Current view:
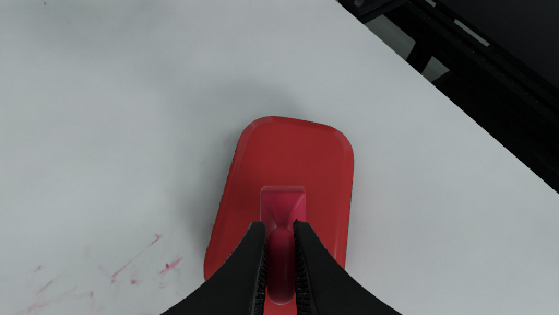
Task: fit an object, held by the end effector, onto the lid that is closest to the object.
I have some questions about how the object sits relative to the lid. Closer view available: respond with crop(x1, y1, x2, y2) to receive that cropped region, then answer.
crop(90, 25, 380, 315)
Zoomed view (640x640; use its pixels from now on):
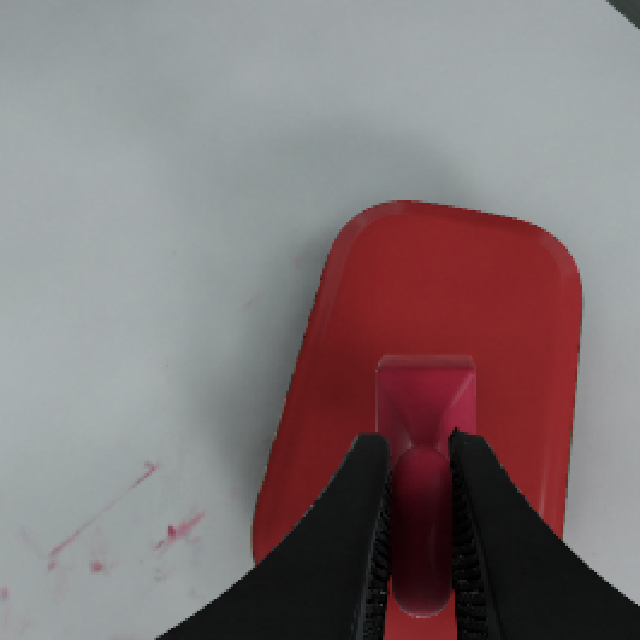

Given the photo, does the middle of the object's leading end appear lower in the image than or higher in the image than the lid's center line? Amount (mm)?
20.9 mm lower

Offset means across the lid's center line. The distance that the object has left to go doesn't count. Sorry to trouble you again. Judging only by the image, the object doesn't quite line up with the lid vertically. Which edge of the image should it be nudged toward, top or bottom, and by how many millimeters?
Top, 20.9 mm

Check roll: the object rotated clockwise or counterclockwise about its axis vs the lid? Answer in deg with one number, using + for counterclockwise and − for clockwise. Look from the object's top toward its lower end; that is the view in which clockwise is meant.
11

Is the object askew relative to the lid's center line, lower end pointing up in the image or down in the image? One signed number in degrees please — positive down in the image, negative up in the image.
-32

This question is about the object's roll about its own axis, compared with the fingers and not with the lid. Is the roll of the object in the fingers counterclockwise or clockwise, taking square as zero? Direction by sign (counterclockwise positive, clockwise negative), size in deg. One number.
1

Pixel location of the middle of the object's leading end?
[427, 439]

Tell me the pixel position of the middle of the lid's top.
[429, 390]

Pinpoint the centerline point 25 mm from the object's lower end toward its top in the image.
[424, 479]

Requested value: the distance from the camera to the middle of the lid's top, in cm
19.5 cm

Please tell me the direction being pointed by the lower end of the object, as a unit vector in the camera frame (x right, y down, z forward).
[0.03, -0.10, 0.99]

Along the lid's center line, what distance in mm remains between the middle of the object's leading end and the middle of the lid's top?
28.0 mm

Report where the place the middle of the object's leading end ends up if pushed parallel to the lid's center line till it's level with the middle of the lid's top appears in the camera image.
[424, 464]
